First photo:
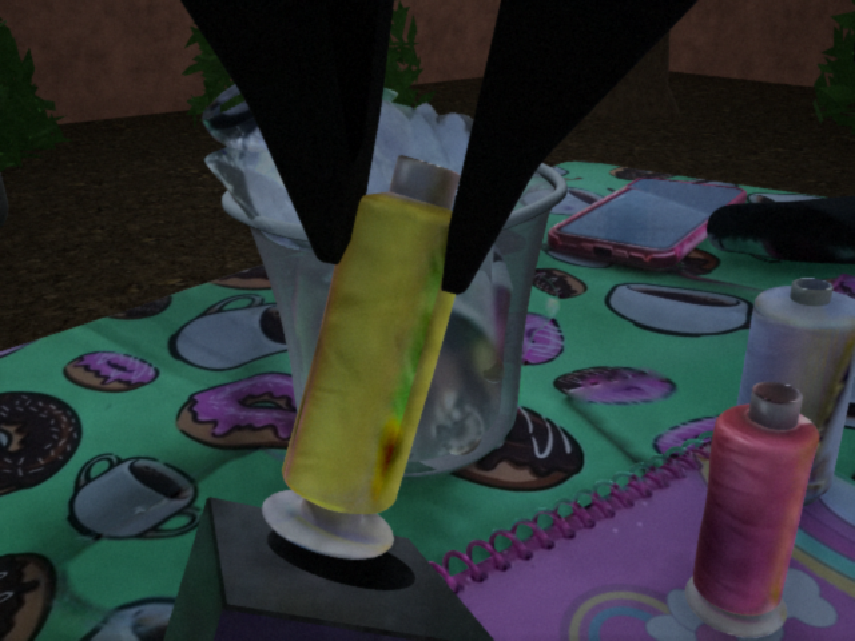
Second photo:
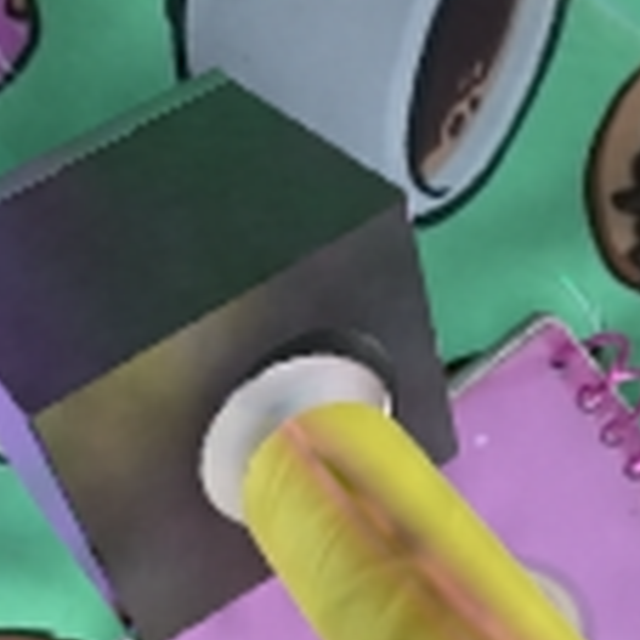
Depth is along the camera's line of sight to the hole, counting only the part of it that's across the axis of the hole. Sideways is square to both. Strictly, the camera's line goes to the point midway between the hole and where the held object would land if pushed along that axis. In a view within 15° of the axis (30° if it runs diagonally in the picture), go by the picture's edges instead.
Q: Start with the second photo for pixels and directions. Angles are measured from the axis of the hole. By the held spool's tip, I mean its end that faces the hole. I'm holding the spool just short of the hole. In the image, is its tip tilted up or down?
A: Up
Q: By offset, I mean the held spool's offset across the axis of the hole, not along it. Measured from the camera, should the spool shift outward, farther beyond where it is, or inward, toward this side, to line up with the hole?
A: Outward
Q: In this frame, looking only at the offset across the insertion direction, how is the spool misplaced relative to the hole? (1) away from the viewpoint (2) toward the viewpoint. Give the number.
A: 2
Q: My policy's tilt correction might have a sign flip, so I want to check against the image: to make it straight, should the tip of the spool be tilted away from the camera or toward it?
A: The tip should be tilted toward the camera.
